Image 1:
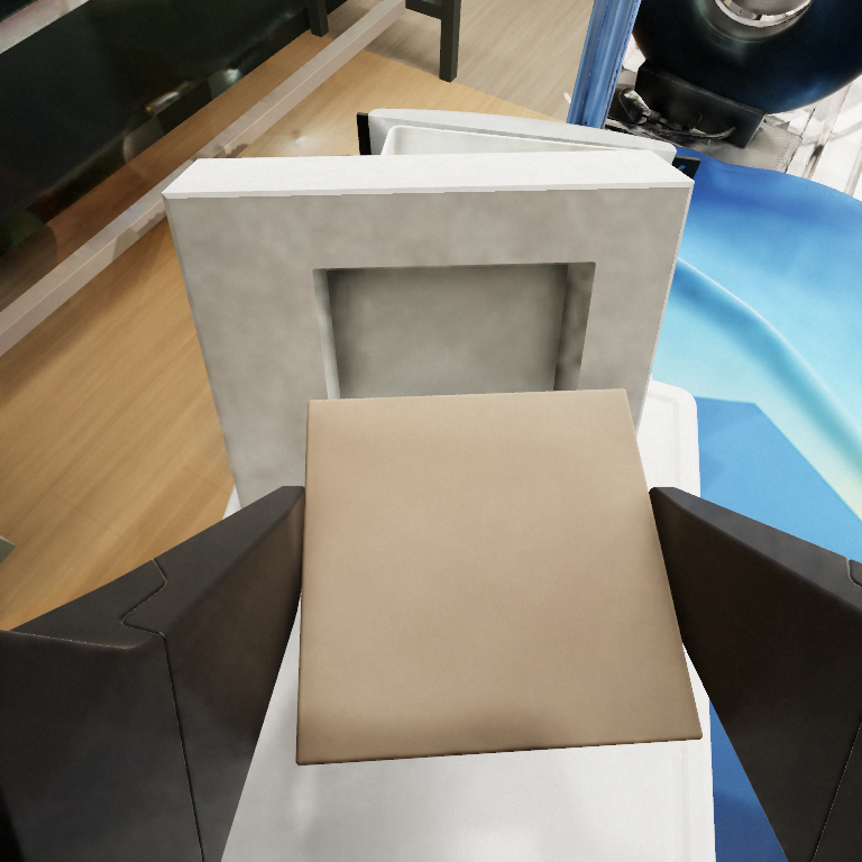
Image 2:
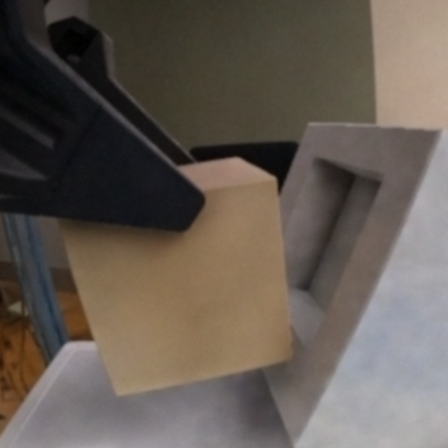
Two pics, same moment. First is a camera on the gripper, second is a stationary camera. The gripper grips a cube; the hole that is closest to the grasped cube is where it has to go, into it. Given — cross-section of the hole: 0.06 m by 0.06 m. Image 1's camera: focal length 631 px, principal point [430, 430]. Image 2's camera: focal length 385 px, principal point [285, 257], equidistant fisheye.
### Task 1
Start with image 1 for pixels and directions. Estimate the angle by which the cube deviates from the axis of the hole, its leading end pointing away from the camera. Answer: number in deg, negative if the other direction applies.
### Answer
-28
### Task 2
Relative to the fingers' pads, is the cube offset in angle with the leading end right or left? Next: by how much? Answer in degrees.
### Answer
Left, 3°
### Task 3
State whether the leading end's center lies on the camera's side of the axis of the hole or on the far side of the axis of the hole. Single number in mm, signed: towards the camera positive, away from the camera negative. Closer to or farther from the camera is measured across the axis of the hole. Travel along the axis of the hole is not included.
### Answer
-8
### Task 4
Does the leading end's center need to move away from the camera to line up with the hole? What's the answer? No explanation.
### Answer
No
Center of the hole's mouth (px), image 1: [453, 386]
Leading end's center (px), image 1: [458, 458]
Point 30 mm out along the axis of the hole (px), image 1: [464, 465]
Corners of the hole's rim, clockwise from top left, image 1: [311, 268], [596, 261], [564, 478], [339, 486]
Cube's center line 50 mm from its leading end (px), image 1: [478, 699]
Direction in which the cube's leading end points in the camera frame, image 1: [-0.06, -0.90, 0.44]
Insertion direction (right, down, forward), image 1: [-0.04, -0.59, 0.81]
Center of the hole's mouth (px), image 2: [312, 239]
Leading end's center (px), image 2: [262, 246]
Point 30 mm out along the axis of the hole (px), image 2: [236, 213]
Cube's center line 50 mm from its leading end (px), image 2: [123, 273]
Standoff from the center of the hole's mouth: 17 mm
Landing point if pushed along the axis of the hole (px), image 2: [303, 259]
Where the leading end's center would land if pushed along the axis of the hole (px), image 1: [452, 415]
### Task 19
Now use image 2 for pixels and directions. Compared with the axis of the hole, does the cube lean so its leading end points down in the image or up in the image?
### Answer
Up
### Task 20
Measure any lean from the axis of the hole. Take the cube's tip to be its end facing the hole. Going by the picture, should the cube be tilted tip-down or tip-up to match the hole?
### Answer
tip-down
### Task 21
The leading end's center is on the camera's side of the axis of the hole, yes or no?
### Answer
No
